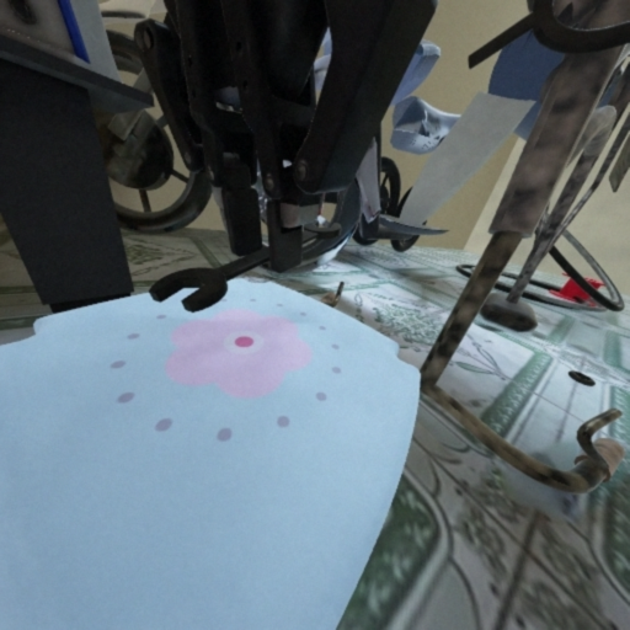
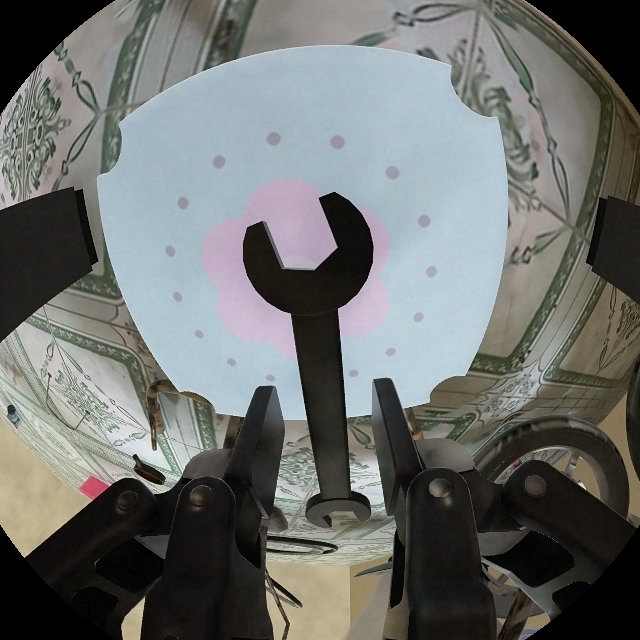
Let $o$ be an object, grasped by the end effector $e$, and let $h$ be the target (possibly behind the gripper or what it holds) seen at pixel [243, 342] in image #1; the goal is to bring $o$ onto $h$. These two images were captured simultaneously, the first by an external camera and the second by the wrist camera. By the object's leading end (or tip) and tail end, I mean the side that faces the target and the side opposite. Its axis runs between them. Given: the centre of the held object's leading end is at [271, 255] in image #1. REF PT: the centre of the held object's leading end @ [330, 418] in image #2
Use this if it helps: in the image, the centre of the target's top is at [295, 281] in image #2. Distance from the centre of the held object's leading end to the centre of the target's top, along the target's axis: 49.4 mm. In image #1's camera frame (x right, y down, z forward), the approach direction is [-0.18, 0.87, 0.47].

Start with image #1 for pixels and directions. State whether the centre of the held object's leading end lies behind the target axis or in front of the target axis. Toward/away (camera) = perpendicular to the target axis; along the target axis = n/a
Behind
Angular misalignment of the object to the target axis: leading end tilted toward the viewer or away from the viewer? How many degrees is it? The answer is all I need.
Away, 9.5°
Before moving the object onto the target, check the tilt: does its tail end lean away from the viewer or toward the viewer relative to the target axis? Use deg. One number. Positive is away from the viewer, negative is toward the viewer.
-9.5
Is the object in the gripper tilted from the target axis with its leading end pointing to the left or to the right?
Right
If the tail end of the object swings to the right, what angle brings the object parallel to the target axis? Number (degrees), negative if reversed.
+11.6
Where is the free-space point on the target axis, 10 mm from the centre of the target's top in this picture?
[244, 328]
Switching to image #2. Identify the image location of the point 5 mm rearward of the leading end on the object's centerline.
[330, 427]
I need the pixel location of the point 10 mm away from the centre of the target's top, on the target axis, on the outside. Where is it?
[293, 291]
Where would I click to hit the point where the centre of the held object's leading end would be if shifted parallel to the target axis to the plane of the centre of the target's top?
[329, 335]
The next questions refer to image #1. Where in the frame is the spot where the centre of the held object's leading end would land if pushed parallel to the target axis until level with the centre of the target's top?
[266, 319]
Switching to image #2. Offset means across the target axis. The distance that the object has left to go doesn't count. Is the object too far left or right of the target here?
right
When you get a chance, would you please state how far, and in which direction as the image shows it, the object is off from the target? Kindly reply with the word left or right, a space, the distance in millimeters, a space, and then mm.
right 17 mm
